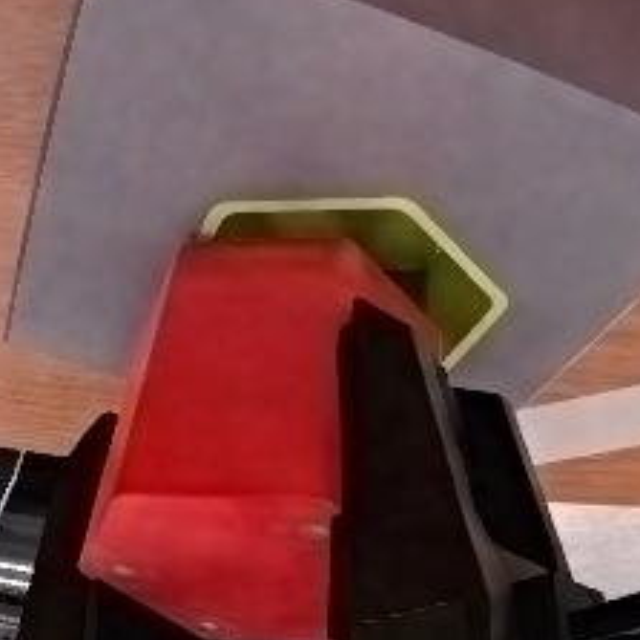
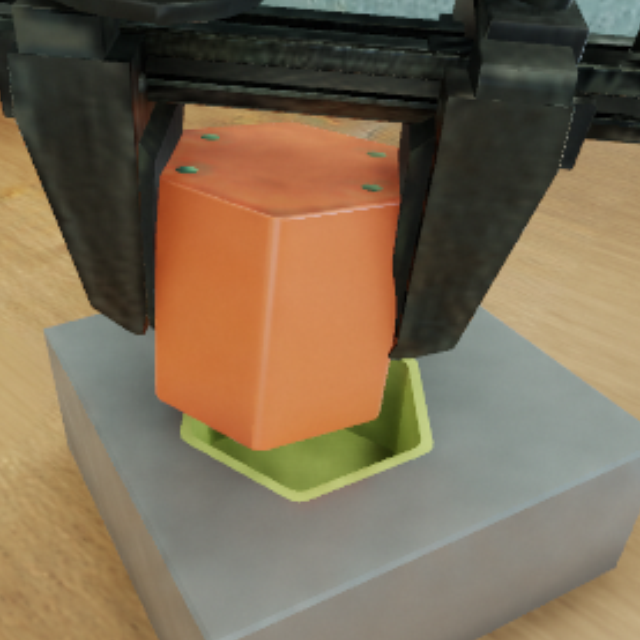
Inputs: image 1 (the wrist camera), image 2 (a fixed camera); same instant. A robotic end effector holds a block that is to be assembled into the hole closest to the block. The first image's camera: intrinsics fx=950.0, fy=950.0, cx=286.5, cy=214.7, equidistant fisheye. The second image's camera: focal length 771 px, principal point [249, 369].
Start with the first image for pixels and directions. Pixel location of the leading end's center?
[287, 339]

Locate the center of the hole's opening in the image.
[333, 308]

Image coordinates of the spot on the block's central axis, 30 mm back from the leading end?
[261, 520]

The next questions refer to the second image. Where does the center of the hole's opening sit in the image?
[303, 398]

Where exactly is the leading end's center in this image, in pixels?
[267, 373]

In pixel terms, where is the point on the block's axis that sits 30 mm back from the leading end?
[280, 217]

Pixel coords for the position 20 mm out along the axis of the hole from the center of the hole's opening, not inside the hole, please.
[306, 305]

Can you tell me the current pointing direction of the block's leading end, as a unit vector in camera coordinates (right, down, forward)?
[-0.06, 0.83, 0.55]

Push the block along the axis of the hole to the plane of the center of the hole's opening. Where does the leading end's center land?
[267, 391]

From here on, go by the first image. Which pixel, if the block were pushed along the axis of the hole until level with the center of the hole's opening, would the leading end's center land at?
[290, 316]

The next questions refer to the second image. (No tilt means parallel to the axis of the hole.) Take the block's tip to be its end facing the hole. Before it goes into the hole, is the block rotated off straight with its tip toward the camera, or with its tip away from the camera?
It's rotated with its tip toward the camera.

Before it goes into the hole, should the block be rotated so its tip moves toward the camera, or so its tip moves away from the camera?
It should be rotated so its tip moves away from the camera.

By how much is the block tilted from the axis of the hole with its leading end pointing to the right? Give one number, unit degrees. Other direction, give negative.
-3.9

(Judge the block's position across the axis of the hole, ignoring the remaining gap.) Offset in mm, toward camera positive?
-1.8 mm

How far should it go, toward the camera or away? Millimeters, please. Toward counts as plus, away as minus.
+1.8 mm

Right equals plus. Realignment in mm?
6.6 mm

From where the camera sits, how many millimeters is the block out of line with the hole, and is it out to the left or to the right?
6.6 mm, to the left

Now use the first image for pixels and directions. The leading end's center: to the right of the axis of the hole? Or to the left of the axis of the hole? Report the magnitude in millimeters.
left, 6.0 mm

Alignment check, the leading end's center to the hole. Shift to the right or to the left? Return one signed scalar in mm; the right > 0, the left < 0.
6.0

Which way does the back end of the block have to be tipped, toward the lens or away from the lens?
Away from the lens

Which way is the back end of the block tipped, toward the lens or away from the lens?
Toward the lens
